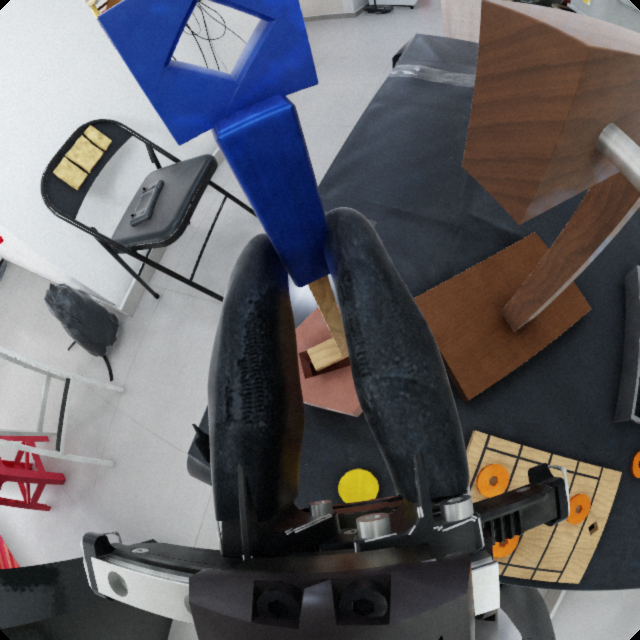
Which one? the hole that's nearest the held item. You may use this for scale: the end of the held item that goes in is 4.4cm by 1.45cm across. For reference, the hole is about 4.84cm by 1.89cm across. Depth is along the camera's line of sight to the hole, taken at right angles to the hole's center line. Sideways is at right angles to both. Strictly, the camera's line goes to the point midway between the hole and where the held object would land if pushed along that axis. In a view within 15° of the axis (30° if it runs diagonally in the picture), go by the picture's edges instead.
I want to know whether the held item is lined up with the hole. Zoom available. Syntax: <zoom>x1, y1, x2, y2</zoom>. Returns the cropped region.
<zoom>220, 170, 510, 460</zoom>
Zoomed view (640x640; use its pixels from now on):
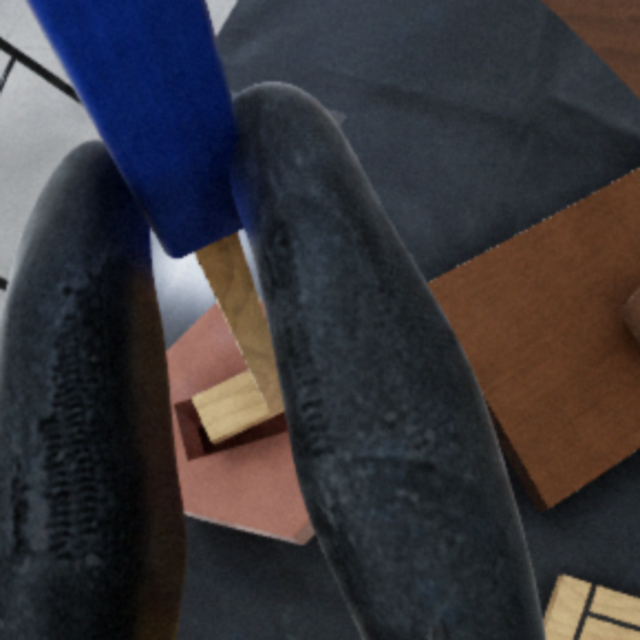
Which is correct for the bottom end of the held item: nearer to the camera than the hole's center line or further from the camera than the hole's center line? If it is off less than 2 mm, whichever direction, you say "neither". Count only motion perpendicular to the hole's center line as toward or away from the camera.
neither
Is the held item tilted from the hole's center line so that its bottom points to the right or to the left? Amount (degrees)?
1 degree left
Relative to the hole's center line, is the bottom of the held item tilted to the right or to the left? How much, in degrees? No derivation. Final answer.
1 degree left
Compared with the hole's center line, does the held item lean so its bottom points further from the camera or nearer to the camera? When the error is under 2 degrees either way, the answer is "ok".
ok
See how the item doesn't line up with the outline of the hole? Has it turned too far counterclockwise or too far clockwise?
counterclockwise
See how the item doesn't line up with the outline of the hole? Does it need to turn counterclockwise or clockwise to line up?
clockwise
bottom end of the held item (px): (272, 390)
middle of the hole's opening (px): (255, 409)
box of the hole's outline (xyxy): [173, 357, 341, 461]
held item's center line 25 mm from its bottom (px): (261, 365)
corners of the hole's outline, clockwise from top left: (173, 403), (322, 357), (341, 414), (187, 461)
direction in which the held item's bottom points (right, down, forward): [0.17, 0.34, 0.92]
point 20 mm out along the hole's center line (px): (245, 391)
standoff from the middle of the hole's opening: 7.3 mm
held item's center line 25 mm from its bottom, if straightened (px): (259, 364)
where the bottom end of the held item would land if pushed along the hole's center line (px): (275, 397)
